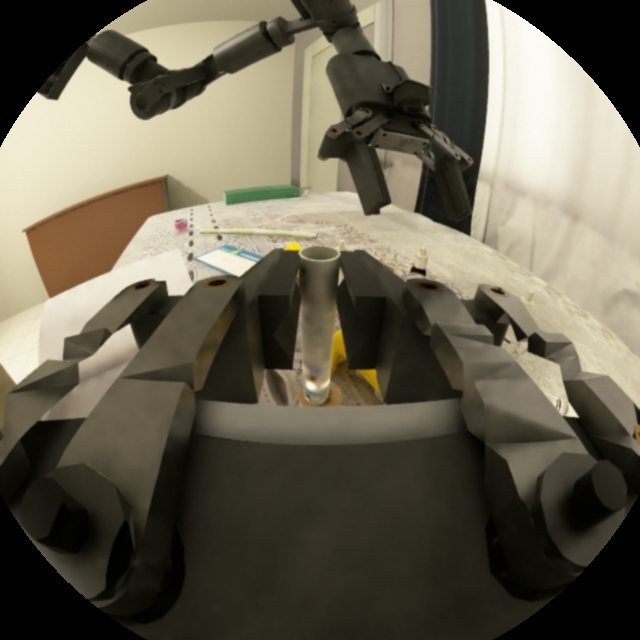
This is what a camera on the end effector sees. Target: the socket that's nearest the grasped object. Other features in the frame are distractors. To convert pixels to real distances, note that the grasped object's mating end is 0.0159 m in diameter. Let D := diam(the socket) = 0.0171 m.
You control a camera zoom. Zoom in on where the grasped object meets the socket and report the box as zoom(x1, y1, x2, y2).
zoom(260, 330, 360, 430)
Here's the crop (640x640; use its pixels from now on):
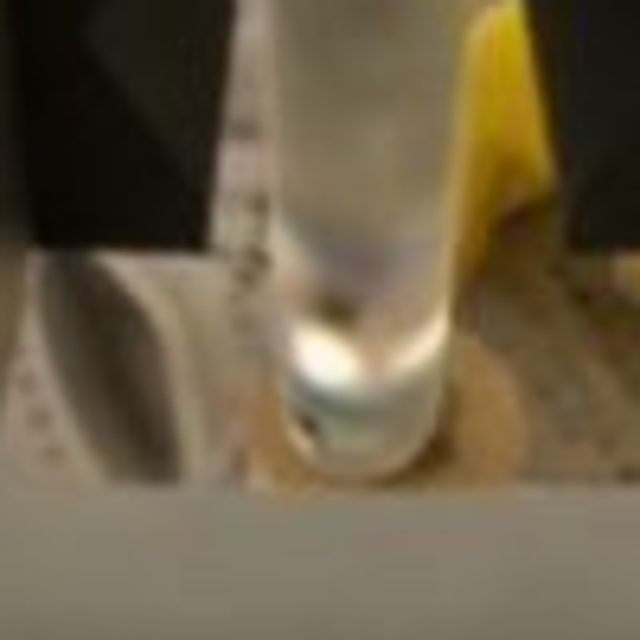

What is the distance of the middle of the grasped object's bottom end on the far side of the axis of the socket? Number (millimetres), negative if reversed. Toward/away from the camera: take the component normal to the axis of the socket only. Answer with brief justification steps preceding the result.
Leading end at [358, 431], socket at [387, 416]
Gap along the axis ≈ 2.0 mm
Pushed straight in, it lands at [357, 442]
Its miss has a component of 27.4 px nearer to the camera
Scale that way ≈ 7.77 px/mm
Offset = 27.4 / 7.77 = 3.5 mm
=> -3.5

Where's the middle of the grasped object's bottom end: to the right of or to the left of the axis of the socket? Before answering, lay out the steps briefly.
Leading end at [358, 431], socket at [387, 416]
Gap along the axis ≈ 2.0 mm
Pushed straight in, it lands at [357, 442]
Its miss has a component of 27.7 px to the left
Scale that way ≈ 9.64 px/mm
Offset = 27.7 / 9.64 = 2.9 mm
=> Left
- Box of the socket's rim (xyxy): [305, 353, 468, 484]
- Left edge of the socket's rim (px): [305, 411]
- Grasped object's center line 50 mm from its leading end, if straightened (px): [375, 71]
